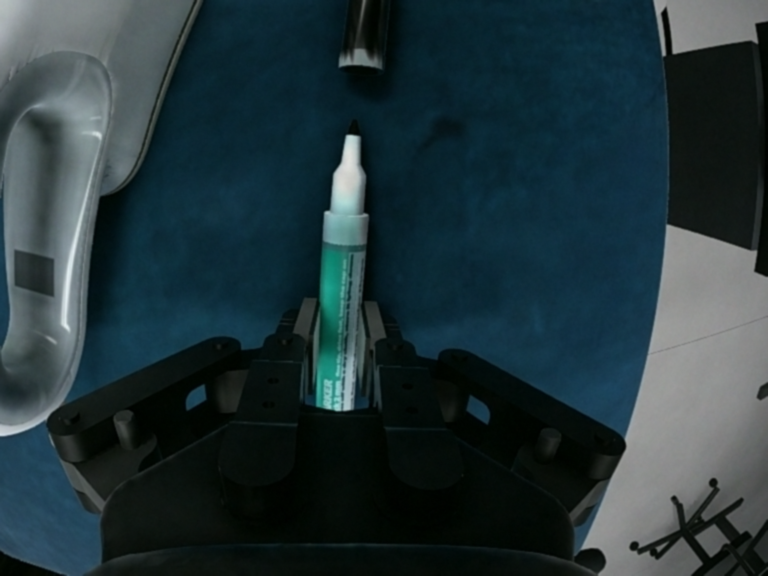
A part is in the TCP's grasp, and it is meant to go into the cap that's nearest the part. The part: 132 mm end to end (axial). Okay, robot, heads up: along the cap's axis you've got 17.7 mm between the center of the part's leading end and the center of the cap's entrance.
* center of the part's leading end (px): x=354, y=119
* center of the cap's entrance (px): x=361, y=70
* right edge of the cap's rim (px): x=378, y=72
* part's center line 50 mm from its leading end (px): x=343, y=256
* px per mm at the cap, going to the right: 2.9
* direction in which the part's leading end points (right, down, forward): [0.09, -0.95, -0.29]
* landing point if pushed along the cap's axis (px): x=359, y=72
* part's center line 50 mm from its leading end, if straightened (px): x=343, y=255
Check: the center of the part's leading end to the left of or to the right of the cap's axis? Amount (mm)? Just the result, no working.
left, 0.4 mm
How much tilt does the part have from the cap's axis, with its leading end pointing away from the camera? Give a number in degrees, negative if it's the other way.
0.6
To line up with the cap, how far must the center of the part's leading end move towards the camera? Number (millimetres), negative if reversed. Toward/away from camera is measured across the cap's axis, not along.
2.3
